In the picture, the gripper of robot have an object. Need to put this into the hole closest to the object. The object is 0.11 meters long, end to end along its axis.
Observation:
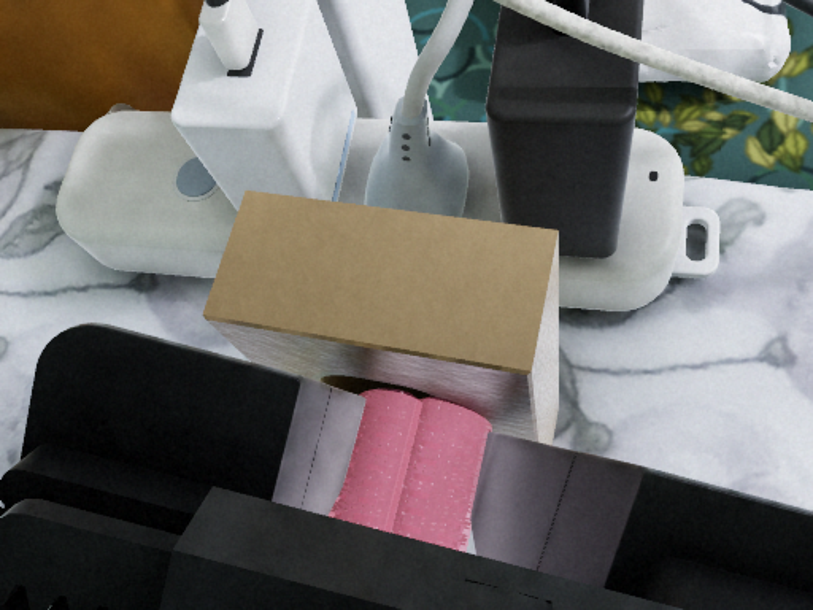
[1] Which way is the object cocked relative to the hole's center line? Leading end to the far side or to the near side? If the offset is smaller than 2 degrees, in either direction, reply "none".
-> none
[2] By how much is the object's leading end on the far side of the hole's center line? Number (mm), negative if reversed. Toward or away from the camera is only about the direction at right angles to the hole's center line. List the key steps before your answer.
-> Leading end at [426, 409], hole at [388, 399]
Gap along the axis ≈ 0.5 mm
Pushed straight in, it lands at [426, 406]
Its miss has a component of 2.4 px to the near side
Scale that way ≈ 1.15 px/mm
Offset = 2.4 / 1.15 = 2.1 mm
Answer: -2.1
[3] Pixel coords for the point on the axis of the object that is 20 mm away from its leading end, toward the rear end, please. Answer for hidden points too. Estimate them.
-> [402, 507]
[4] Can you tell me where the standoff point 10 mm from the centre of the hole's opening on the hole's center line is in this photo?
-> [376, 447]
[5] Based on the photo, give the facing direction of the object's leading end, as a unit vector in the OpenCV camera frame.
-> [0.24, -0.90, 0.36]
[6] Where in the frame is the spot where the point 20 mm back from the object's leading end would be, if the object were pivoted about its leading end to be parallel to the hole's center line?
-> [403, 507]
